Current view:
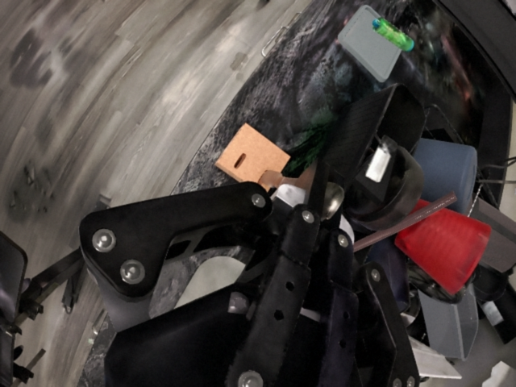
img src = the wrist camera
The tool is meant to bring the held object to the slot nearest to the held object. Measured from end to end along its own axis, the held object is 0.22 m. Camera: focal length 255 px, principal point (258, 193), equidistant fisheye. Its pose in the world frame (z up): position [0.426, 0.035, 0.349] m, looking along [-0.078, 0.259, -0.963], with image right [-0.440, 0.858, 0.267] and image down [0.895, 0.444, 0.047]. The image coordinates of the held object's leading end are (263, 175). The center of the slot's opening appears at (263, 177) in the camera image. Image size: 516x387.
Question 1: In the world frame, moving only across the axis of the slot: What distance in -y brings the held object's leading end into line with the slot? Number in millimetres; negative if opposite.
-4
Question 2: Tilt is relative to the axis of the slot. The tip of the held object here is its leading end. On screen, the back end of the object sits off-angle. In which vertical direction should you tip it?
Up
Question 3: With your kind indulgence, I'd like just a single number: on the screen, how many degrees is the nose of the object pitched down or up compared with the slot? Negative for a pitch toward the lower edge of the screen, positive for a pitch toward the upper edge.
+4°
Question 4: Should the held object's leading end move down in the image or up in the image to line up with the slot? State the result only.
down
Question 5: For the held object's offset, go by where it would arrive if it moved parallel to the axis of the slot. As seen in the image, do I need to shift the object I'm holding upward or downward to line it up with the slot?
downward
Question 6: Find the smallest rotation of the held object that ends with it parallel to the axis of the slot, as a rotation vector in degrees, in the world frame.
[-7, -9, 0]
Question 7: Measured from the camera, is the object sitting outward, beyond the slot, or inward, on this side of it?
Inward
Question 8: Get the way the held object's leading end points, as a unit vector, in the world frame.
[-0.16, 0.11, -0.98]
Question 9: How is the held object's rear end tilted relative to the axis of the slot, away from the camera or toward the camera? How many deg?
10° toward
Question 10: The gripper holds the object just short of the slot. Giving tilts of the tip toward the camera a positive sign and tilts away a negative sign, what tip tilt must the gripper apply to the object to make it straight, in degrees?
+10°
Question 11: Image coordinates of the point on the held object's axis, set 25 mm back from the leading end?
(266, 176)
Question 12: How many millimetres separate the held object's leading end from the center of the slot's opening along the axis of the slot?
Unclear from this far: probably 0 to 33 mm. A closer look would settle it.
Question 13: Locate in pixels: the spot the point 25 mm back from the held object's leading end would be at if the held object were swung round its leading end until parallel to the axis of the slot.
(270, 174)
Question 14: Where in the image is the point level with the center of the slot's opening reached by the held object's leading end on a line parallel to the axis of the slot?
(261, 175)
